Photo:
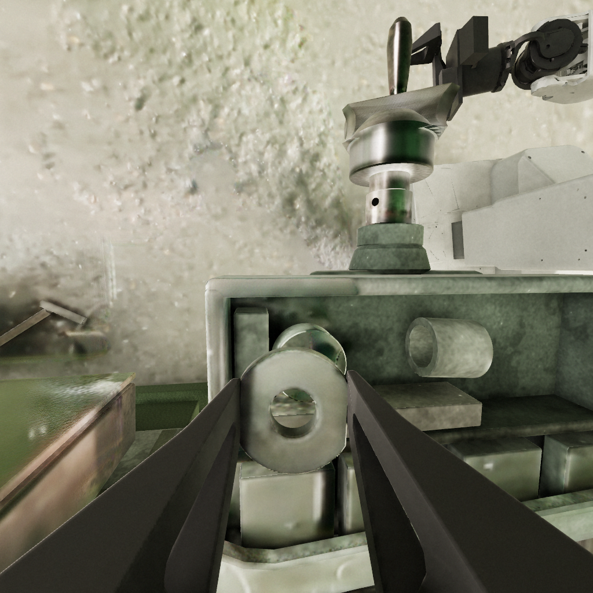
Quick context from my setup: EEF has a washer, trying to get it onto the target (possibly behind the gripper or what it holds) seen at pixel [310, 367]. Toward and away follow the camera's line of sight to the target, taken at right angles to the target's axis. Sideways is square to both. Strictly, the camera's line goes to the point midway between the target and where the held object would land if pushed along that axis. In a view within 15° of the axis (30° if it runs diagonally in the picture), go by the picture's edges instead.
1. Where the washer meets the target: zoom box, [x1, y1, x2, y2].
[180, 300, 390, 510]
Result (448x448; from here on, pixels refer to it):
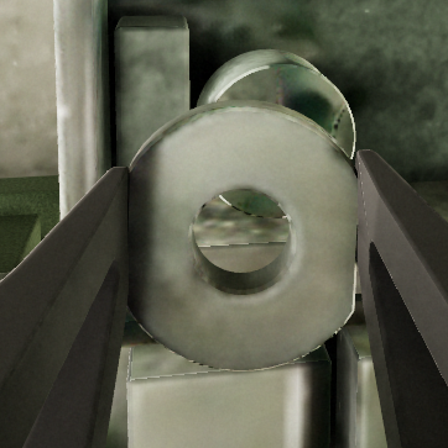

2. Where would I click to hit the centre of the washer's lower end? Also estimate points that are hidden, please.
(241, 224)

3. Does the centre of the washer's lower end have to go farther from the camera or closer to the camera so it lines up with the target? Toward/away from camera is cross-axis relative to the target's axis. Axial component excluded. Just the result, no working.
Farther

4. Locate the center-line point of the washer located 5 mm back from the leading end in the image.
(241, 236)

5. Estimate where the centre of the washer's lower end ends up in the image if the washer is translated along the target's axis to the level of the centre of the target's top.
(220, 144)

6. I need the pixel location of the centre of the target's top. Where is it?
(279, 143)

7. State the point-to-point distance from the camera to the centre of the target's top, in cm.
15.9 cm

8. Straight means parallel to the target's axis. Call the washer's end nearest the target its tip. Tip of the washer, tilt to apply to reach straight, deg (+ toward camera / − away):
6°

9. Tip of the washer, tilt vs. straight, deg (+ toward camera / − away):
-6°

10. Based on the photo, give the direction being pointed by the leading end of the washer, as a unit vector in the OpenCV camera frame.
[-0.01, -0.05, 1.00]

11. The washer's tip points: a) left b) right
b

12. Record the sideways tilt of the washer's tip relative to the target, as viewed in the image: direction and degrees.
Right, 6°

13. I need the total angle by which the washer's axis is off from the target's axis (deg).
8 degrees
